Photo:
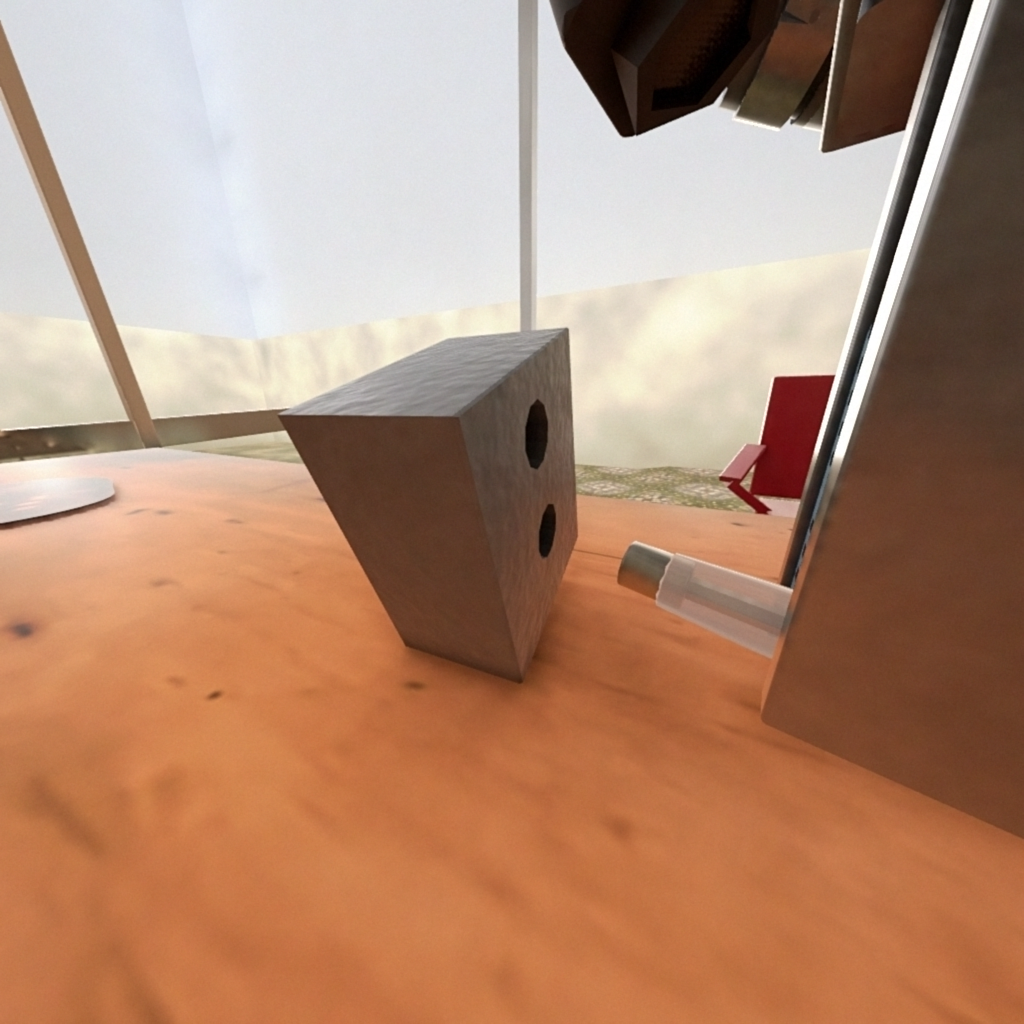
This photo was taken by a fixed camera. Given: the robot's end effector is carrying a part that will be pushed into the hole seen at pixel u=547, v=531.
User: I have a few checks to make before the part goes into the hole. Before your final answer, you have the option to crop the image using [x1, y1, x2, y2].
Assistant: [410, 330, 860, 780]
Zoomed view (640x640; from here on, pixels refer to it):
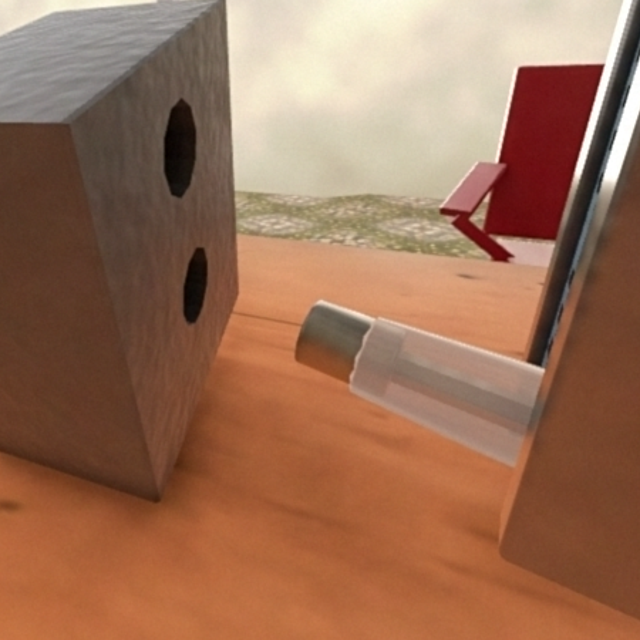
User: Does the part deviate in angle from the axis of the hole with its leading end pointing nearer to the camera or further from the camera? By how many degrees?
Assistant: 9 deg further
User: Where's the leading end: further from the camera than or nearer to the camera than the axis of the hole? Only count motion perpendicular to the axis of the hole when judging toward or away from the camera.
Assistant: nearer
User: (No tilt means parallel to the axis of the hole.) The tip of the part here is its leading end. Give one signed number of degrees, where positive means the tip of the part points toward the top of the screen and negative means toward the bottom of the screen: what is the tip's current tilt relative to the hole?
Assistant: 12
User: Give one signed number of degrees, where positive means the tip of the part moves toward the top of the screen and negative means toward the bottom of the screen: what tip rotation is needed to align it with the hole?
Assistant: -12
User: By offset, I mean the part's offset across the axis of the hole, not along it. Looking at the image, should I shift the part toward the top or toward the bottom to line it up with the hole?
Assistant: Shift it toward the top of the image.
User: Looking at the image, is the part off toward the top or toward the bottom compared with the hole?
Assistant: It's off toward the bottom of the image.
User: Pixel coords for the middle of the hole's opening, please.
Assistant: (196, 286)
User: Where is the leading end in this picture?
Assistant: (306, 331)
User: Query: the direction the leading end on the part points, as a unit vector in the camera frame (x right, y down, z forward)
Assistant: [-0.80, -0.30, 0.52]
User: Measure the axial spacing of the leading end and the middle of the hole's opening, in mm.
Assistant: 18.5
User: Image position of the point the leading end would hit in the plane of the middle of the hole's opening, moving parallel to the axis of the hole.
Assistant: (174, 309)
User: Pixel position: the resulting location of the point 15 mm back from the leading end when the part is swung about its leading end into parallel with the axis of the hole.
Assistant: (437, 352)
